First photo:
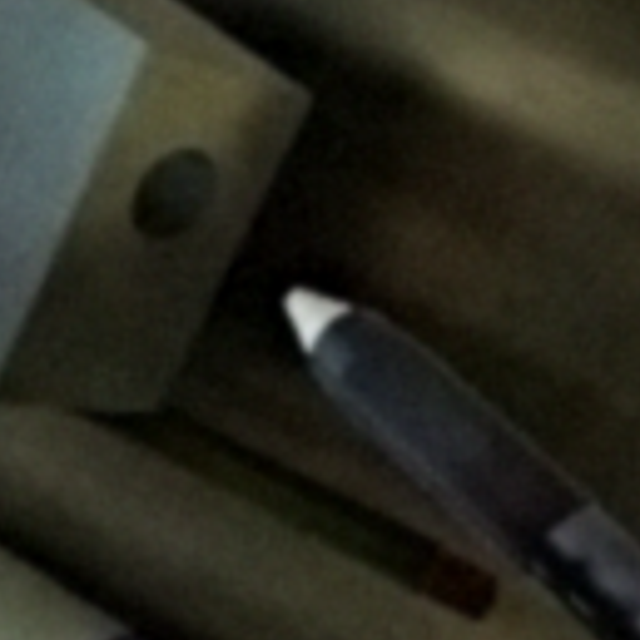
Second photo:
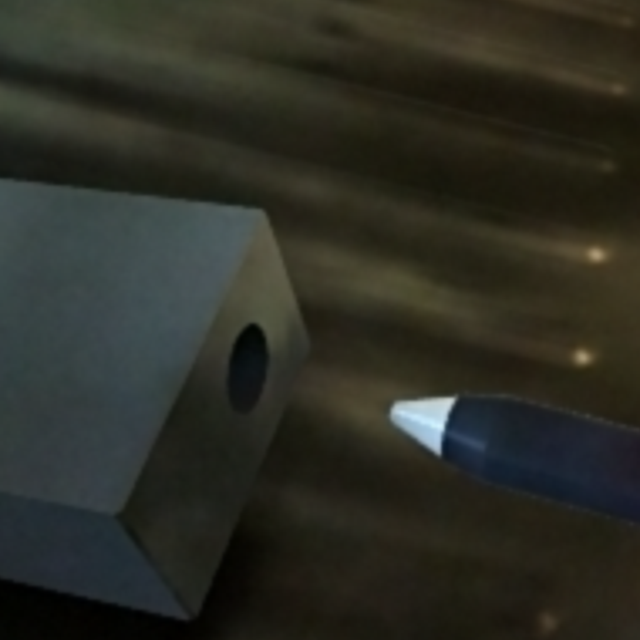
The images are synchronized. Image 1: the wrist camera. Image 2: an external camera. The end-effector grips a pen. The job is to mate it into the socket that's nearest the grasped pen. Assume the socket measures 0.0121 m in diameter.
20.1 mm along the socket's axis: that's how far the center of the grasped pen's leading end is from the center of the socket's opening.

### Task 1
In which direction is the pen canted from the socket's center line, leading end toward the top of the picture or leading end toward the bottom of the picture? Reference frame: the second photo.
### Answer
up
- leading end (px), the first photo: x=292, y=296
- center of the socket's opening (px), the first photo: x=174, y=194
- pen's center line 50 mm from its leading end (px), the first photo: x=604, y=580
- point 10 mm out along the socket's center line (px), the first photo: x=230, y=237
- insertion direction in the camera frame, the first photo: [-0.75, -0.54, 0.38]
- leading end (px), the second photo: x=393, y=411
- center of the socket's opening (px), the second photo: x=248, y=369
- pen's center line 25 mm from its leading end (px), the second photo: x=585, y=463
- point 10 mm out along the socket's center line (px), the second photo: x=319, y=381
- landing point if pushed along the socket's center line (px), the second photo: x=247, y=387
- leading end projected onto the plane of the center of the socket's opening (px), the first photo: x=179, y=209

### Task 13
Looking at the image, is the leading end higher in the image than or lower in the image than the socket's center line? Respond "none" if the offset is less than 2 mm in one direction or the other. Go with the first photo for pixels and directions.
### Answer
none

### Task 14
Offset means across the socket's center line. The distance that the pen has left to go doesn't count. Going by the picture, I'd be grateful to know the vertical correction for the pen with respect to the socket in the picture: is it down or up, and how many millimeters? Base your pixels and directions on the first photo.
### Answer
Up, 1.0 mm
